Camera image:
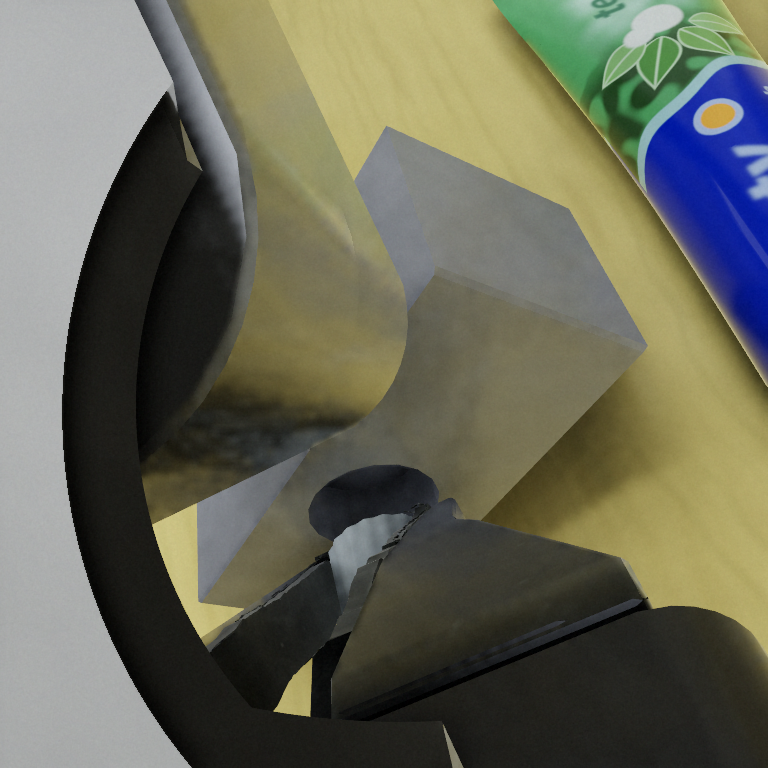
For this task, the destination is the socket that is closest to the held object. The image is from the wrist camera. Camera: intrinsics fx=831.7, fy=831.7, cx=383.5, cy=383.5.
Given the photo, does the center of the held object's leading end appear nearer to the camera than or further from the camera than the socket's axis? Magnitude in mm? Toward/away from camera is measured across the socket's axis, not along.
4.6 mm further

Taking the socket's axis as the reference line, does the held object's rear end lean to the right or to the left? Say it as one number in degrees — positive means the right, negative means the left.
1

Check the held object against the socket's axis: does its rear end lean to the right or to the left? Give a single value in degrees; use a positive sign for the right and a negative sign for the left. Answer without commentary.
1

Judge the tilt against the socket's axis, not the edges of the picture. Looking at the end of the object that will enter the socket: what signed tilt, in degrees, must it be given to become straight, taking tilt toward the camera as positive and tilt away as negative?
3°
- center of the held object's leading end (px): (383, 547)
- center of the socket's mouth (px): (374, 507)
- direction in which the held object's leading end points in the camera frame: [-0.17, -0.66, 0.73]
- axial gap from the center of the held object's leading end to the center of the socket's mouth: 4.5 mm
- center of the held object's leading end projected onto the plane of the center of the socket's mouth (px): (378, 523)
